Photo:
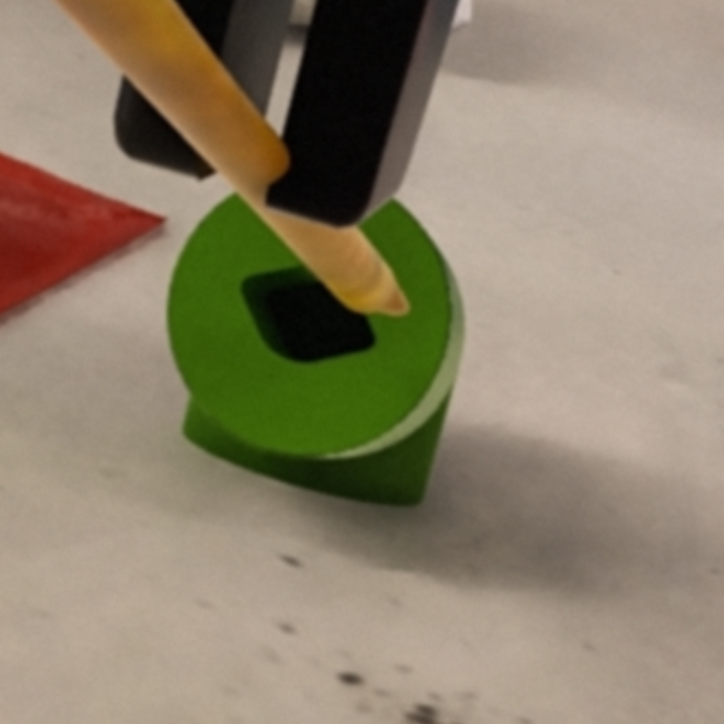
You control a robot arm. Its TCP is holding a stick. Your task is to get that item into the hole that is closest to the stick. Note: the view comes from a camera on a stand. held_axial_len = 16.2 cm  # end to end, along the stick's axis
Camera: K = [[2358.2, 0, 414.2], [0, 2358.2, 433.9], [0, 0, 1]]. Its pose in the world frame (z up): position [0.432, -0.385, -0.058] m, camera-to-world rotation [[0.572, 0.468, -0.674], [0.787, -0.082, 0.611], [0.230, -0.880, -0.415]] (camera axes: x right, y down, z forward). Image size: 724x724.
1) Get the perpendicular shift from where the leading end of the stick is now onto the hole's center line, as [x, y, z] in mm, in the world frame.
[-4.8, -6.6, -3.5]
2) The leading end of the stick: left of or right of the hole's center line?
right
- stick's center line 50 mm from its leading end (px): (318, 230)
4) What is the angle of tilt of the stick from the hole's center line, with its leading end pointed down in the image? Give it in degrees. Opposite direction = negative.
+2
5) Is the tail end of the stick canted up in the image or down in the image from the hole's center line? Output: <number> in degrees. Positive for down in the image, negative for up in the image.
-2
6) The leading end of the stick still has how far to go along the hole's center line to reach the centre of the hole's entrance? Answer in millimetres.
Hard to tell when looking along the axis: roughly 0 to 27 mm. A side view would help.
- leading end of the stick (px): (371, 291)
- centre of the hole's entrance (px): (307, 313)
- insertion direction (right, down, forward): [0.08, 0.01, 1.00]
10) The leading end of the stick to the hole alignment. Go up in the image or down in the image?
down
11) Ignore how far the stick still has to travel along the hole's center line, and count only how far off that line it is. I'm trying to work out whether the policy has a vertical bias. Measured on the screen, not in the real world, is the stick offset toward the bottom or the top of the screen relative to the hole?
Top
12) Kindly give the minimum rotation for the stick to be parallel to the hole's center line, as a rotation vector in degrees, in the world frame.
[1, 1, 0]
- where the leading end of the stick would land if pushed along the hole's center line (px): (383, 301)
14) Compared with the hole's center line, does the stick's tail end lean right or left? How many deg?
0°
